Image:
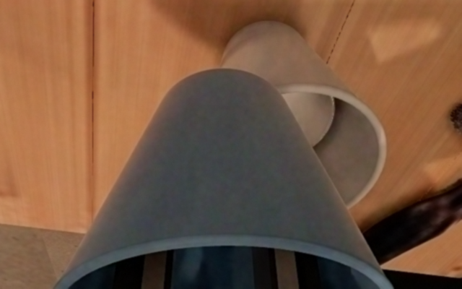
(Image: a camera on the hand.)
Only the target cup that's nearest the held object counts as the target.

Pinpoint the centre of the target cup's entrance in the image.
(286, 171)
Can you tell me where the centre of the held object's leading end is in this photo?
(223, 120)
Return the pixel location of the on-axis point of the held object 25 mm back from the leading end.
(223, 166)
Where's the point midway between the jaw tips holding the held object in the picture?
(217, 209)
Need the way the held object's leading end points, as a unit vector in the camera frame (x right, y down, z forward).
[-0.01, -0.70, 0.72]
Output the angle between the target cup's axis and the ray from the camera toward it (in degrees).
46
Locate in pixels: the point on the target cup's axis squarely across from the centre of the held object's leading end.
(288, 178)
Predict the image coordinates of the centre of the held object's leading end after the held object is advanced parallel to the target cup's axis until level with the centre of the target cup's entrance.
(223, 113)
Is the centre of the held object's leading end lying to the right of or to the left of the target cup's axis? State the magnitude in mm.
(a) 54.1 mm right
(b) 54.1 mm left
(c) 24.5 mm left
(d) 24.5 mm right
c
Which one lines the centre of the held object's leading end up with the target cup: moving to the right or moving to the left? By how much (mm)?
24.5 mm right
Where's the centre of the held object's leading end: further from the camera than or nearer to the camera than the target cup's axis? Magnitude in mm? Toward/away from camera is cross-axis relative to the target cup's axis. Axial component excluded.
38.2 mm nearer
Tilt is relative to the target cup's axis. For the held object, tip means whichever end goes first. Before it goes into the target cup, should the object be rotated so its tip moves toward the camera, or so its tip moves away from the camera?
It should be rotated so its tip moves away from the camera.
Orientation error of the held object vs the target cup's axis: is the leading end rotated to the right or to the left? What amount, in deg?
1° right
